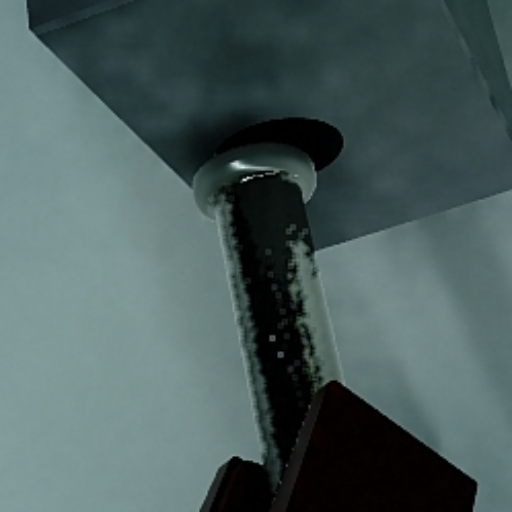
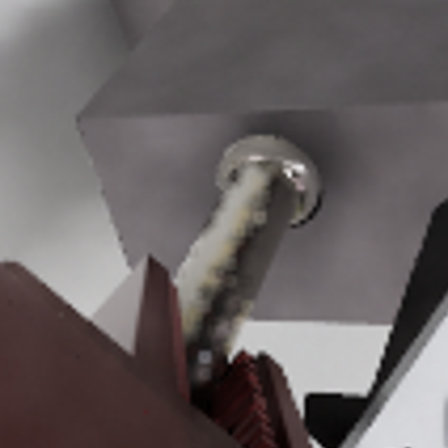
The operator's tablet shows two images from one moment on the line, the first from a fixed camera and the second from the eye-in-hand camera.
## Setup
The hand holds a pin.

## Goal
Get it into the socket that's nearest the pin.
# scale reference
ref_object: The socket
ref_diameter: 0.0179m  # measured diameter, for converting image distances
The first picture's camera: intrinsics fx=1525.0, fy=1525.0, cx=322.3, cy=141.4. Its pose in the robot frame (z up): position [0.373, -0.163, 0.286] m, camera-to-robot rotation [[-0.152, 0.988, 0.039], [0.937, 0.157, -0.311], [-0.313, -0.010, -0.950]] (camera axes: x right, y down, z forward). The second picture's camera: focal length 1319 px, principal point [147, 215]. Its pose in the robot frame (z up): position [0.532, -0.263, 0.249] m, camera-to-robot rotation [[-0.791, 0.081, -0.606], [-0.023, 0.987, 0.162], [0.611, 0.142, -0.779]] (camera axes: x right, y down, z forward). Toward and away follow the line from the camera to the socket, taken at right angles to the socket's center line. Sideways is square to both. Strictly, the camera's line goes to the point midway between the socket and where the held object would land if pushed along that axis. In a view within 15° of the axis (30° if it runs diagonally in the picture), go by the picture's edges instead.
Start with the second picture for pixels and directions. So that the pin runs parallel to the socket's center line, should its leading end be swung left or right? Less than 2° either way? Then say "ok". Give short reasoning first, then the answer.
Leading end at [271, 175]
30 mm back along its center line: [213, 294]
If it were straight, that would be at [202, 288]
The difference has a component of 12.6 px right
At about 6.89 px/mm, that's 12.6 / 6.89 = 1.8 mm
Its rear end leans asin(1.8 / 30) = 3° that way, so its leading end points left
Answer: Right
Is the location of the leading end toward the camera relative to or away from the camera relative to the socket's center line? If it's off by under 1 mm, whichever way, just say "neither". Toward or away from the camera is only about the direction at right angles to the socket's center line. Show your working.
The second picture: leading end at [271, 175], socket at [270, 184]
The first picture: leading end at [252, 173], socket at [278, 152]
Let g be the gap along the axis, d the offset away from the second picture's camera, and s the offset to the right in the second picture
s ≈ -0.7 mm
In the second picture it looks -1.2 mm out along the axis: 0.64 g + 0.77 d = -1.2
In the first picture it looks -4.0 mm across the axis (right is positive): 0.91 d + 0.41 s = -4.0
Solving: g = 3.0 mm, d = -4.1 mm
Answer: Toward
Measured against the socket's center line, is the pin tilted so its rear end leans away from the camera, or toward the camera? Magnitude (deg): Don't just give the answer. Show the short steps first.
Leading end at [271, 175]
30 mm back along its center line: [213, 294]
If it were straight, that would be at [202, 288]
The difference has a component of 0.3 px away from the camera
At about 4.84 px/mm, that's 0.3 / 4.84 = 0.1 mm
Its rear end leans asin(0.1 / 30) = 0° that way
Answer: 0°
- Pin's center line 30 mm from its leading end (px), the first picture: [294, 375]
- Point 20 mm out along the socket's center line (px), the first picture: [303, 285]
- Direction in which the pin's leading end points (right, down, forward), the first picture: [-0.20, -0.82, 0.53]
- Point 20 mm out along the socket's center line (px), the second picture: [227, 255]
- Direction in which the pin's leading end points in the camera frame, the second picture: [0.35, -0.60, 0.72]
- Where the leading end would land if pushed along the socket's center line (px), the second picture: [277, 165]
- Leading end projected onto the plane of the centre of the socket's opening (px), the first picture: [248, 154]
